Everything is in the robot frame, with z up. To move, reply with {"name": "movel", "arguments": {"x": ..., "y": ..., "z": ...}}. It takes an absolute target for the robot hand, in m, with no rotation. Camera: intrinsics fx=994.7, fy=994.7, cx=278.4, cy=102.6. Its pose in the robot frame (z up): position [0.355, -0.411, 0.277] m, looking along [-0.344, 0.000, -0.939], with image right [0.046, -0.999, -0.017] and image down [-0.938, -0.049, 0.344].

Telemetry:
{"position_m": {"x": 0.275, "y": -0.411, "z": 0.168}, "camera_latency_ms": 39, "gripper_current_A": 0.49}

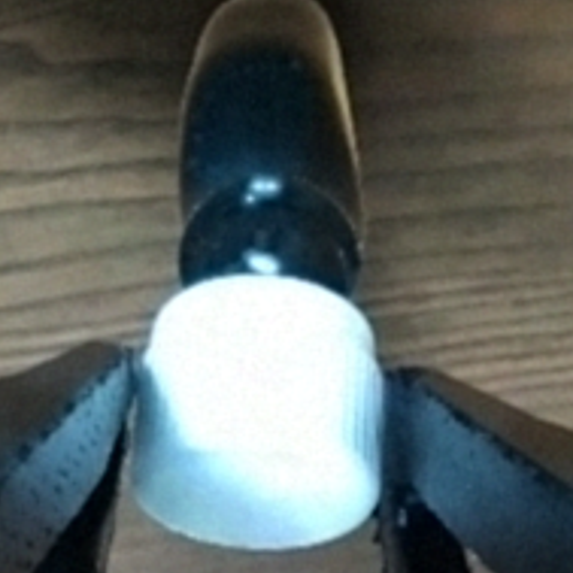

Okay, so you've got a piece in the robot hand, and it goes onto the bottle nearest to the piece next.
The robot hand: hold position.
{"name": "movel", "arguments": {"x": 0.275, "y": -0.411, "z": 0.168}}
